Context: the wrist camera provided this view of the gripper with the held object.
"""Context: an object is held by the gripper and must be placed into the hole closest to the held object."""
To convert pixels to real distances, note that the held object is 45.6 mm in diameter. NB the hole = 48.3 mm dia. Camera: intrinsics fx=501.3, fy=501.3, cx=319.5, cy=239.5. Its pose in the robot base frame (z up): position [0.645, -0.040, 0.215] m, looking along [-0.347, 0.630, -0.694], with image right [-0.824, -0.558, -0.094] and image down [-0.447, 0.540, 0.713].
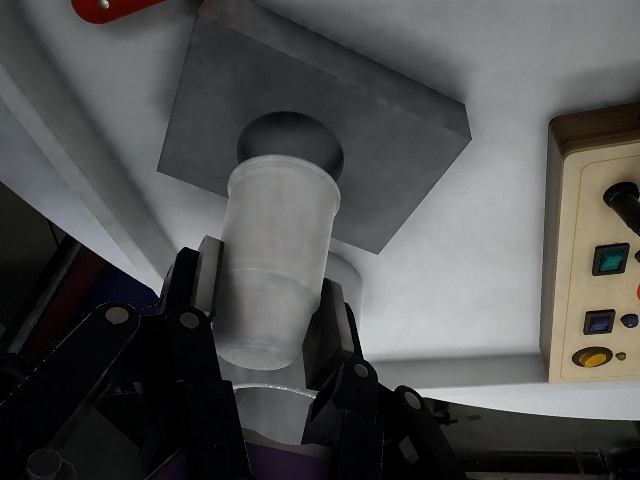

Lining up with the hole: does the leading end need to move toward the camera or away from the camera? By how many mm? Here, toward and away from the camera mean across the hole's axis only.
away, 3.3 mm
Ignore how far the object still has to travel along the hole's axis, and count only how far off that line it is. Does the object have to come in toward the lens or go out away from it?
out
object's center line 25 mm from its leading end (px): [275, 244]
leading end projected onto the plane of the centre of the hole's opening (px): [293, 153]
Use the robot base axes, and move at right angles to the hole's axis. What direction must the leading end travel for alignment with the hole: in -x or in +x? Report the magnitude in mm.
-x, 0.3 mm
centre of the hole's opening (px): [290, 158]
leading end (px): [284, 193]
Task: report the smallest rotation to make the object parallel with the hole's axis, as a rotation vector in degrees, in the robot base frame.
[8, 5, 0]
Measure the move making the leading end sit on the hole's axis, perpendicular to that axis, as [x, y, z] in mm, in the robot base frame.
[-0.3, 3.4, 0.0]
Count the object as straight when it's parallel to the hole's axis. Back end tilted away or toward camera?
away
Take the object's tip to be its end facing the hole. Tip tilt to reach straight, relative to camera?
9.5° away from the camera.
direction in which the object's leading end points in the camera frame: [0.10, -0.82, 0.56]
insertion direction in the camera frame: [0.09, -0.71, 0.69]
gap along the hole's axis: 27.2 mm
